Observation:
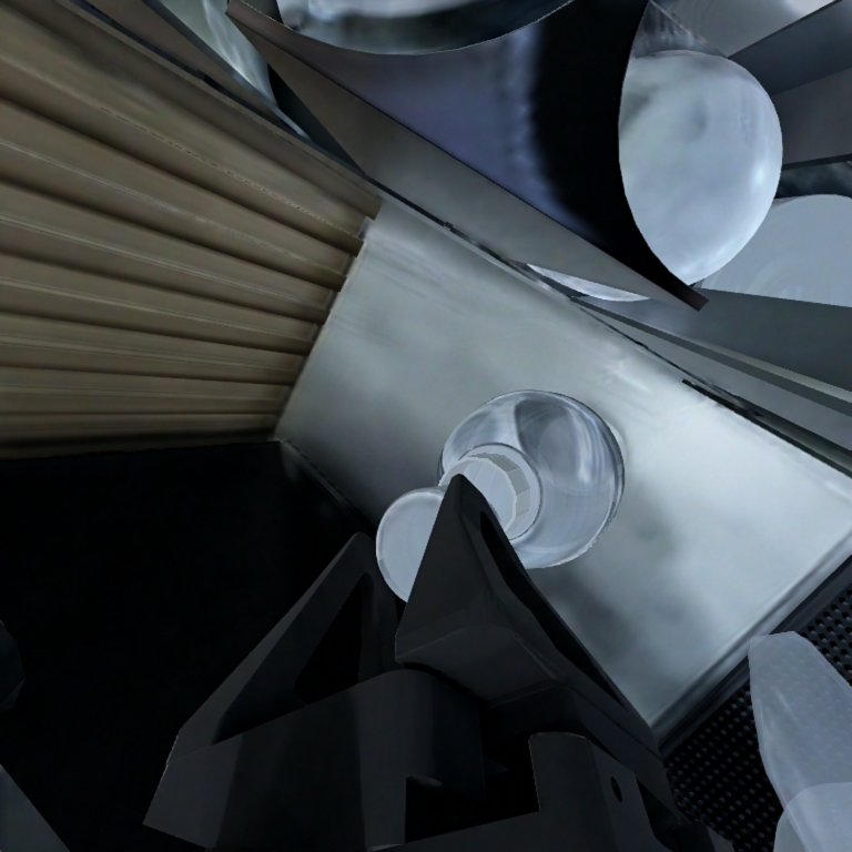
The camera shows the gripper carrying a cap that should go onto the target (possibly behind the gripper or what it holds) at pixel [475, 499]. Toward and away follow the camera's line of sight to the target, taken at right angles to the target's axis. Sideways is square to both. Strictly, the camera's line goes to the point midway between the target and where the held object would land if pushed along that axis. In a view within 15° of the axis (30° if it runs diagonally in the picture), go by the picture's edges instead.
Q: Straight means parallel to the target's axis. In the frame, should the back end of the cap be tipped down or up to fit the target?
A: down
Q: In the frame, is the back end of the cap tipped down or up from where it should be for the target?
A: up
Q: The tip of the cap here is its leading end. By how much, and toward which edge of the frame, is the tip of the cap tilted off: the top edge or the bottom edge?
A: 8° toward the bottom edge
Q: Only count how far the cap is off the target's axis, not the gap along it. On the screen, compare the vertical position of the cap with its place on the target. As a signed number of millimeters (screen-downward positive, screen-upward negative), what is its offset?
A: +10.5 mm
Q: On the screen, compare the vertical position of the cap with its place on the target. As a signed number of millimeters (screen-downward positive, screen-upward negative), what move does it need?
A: -10.5 mm
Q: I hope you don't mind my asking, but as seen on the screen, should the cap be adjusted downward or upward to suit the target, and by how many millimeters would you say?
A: Upward, 10.5 mm
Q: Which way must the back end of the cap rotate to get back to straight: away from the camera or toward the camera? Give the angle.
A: Away from the camera, 7°
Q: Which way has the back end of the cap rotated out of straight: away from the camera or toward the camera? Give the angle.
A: Toward the camera, 7°
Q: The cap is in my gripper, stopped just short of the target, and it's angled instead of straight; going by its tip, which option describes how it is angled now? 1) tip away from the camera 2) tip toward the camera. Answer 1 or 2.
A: 1
